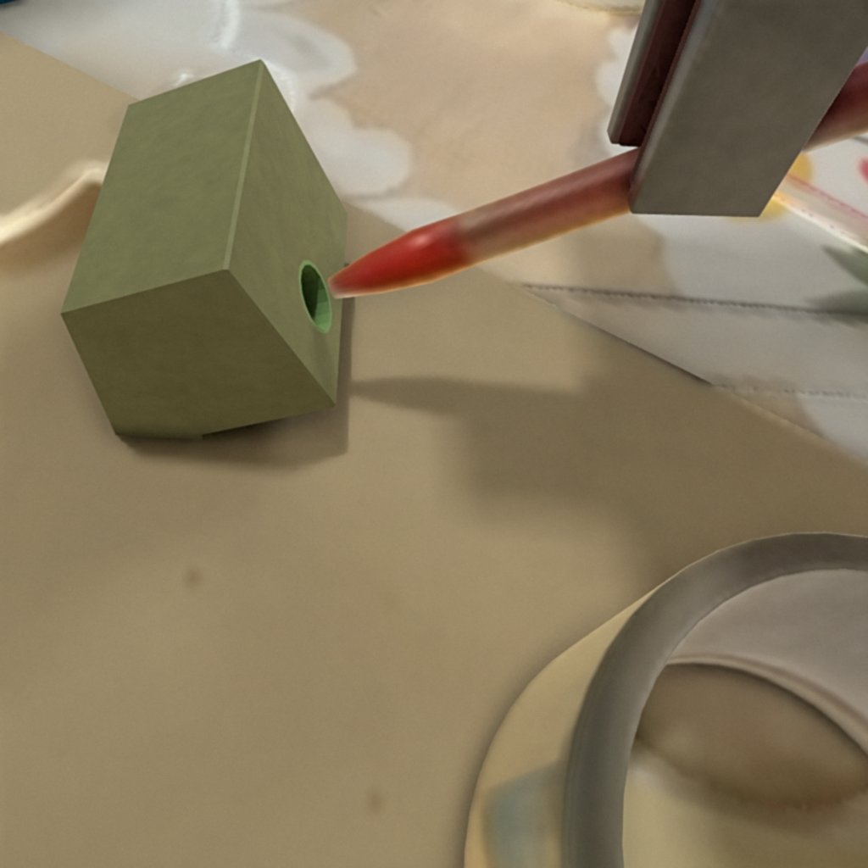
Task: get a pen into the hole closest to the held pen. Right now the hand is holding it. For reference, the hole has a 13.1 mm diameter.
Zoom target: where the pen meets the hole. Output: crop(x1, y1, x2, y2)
crop(250, 110, 550, 410)
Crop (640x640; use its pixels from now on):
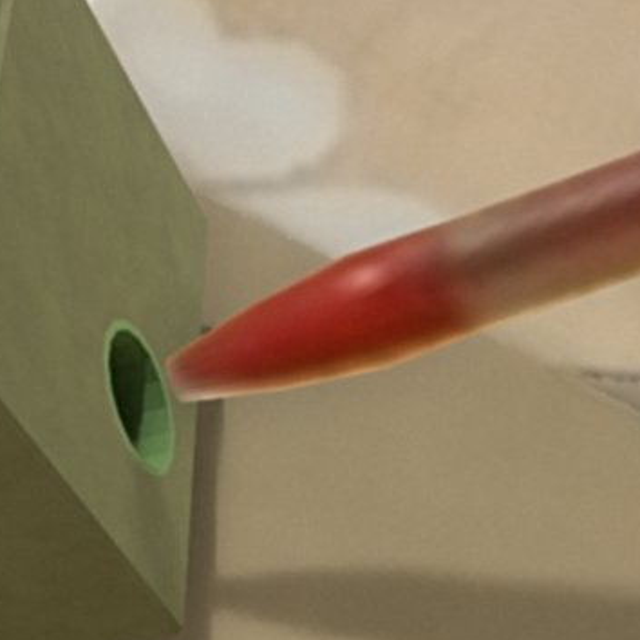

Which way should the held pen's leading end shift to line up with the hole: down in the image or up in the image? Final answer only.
Down

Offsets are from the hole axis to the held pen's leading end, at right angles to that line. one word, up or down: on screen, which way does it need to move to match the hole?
down

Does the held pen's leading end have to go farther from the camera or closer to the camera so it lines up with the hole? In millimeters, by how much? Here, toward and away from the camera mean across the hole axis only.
Farther, 0.7 mm

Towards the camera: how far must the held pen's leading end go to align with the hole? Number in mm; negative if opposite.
-0.7

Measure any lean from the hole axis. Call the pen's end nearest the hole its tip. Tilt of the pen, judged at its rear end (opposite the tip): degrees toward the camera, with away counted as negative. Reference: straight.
2°

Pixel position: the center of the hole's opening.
[140, 398]

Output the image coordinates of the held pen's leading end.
[176, 380]

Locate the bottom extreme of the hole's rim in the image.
[159, 466]

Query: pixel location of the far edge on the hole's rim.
[164, 392]

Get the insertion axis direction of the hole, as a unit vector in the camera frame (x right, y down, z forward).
[-0.95, 0.18, 0.25]

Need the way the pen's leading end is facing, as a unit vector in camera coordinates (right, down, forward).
[-0.92, 0.25, 0.31]

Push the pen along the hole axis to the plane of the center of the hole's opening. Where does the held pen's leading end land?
[135, 390]
